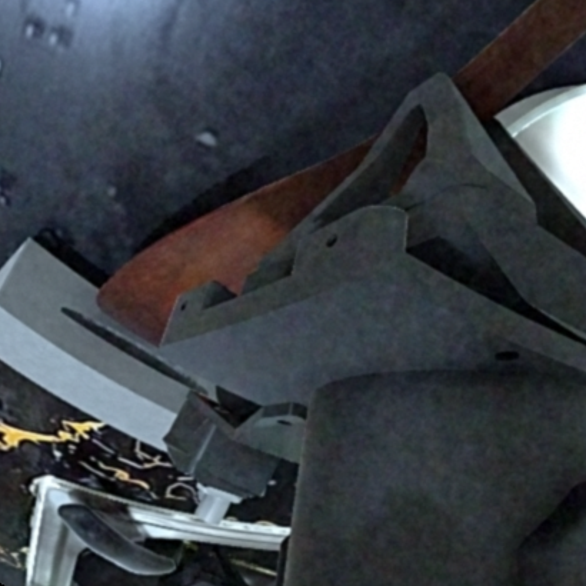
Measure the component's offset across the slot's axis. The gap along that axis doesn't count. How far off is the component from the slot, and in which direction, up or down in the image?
2 mm down
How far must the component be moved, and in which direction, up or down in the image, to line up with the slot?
2 mm up
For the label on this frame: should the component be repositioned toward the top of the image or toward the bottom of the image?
Top
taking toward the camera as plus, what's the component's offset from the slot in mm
-4 mm
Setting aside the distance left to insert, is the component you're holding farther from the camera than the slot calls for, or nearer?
Farther
